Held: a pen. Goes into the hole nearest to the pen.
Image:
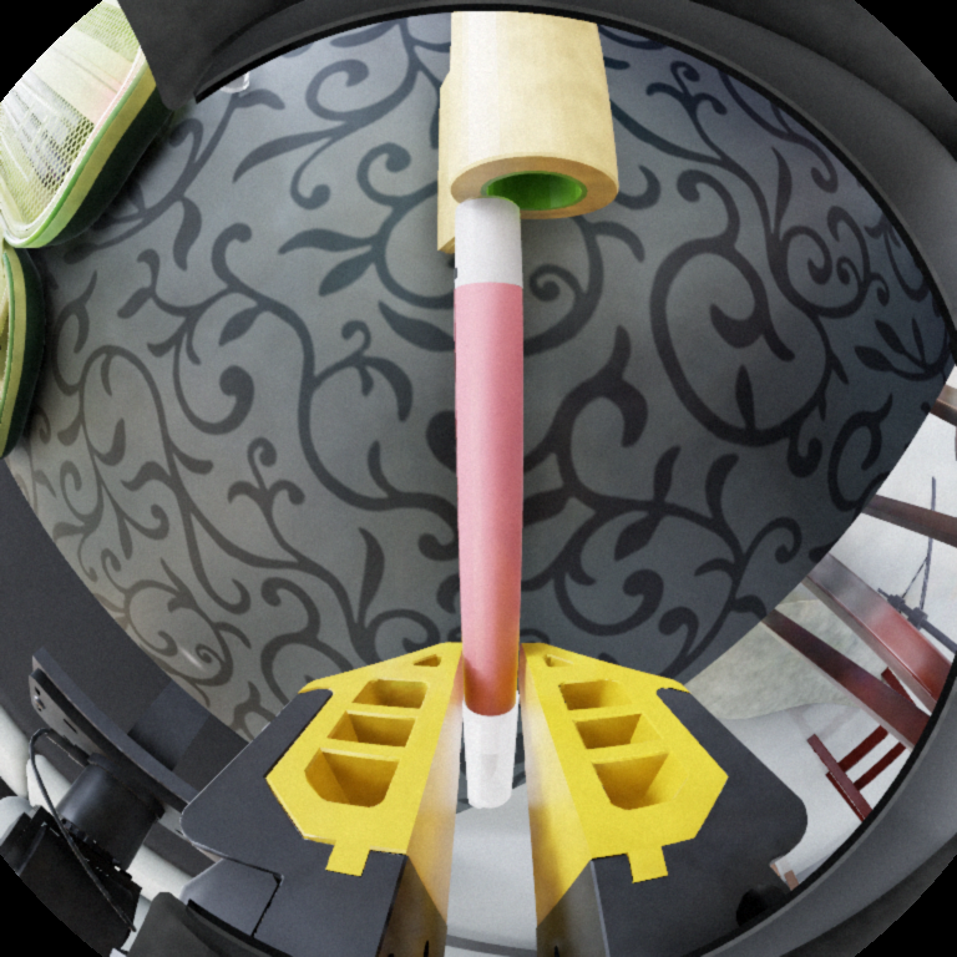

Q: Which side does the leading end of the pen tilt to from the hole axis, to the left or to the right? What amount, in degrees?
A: 0.4° left
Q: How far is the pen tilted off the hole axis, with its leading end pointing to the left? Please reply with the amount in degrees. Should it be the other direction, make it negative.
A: +0.4
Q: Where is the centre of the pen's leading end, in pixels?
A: (487, 205)
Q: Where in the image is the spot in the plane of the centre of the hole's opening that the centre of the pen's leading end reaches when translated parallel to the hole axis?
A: (487, 204)
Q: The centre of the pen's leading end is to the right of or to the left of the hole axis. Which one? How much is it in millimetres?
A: 8 mm left
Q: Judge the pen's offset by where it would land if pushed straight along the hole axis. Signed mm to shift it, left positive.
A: -8 mm
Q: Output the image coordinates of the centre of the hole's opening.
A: (533, 192)
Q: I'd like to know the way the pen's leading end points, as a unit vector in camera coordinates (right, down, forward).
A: [-0.01, -0.97, -0.24]
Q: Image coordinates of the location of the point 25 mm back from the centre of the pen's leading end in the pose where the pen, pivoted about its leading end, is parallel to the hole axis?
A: (488, 340)
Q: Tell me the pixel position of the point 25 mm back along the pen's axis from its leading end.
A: (489, 340)
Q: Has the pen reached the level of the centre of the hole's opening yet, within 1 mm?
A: Yes
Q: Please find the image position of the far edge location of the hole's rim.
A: (532, 209)
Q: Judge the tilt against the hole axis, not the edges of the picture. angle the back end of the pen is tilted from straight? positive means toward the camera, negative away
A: +1.6°
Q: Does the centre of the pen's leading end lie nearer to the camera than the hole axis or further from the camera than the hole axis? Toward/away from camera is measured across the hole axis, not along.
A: Further
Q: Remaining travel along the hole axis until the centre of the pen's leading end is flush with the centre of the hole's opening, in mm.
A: 0 mm
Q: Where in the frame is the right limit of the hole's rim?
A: (581, 194)
